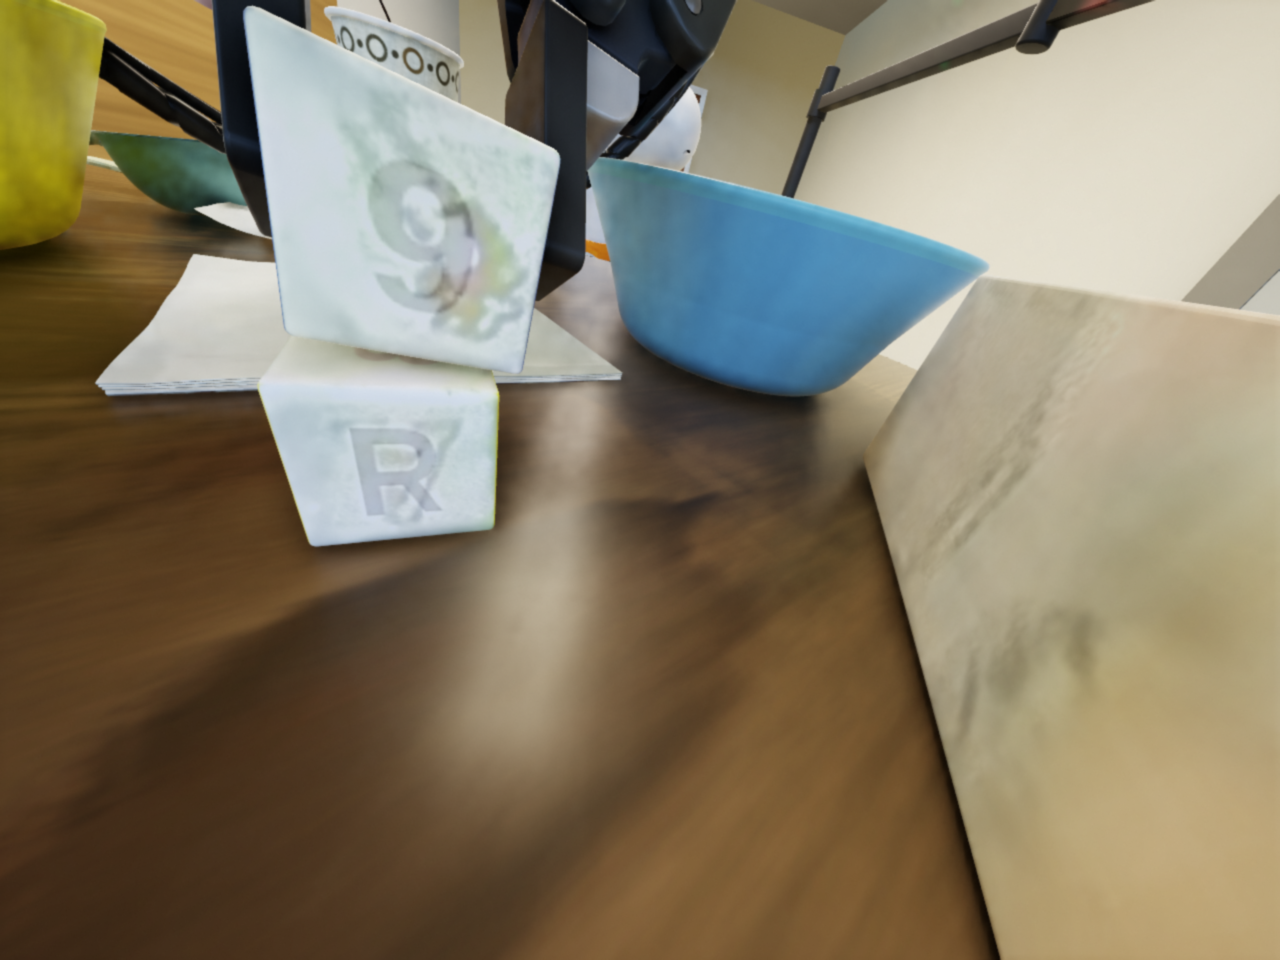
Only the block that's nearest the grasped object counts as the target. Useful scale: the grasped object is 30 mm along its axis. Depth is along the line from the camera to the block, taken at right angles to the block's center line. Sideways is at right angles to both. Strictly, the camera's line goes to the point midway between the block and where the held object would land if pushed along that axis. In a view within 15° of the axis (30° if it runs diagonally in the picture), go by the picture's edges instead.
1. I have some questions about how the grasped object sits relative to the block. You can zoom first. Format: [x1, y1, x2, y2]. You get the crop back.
[140, 20, 610, 490]
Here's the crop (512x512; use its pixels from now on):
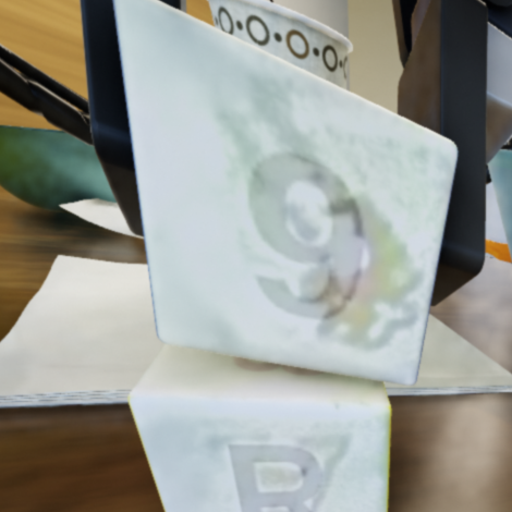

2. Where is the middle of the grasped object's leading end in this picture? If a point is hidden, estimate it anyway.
(305, 336)

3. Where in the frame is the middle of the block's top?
(277, 359)

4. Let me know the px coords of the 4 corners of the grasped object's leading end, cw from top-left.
(204, 286), (392, 330), (417, 390), (155, 345)

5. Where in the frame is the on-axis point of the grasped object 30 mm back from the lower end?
(316, 94)

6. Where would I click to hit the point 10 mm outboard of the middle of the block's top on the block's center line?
(267, 288)

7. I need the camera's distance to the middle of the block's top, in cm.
7.9 cm

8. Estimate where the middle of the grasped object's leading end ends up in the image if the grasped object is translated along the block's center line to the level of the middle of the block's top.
(307, 352)

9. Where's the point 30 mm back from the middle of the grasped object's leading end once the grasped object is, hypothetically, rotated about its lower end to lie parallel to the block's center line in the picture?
(280, 80)

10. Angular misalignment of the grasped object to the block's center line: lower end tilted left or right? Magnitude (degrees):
left, 7.3°

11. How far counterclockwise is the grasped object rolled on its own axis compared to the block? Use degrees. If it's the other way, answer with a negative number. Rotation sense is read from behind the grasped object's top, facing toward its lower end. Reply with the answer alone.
-0.6

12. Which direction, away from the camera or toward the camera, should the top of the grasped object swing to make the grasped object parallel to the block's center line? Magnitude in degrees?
toward, 0.5°

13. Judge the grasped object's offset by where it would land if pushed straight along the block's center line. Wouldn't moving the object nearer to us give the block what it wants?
Yes

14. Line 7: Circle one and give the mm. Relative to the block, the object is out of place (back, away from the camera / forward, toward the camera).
Back, away from the camera, 3.6 mm

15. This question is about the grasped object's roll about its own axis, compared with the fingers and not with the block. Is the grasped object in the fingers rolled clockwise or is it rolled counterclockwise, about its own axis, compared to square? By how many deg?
clockwise, 7.6°

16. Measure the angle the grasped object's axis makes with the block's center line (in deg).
7.3°
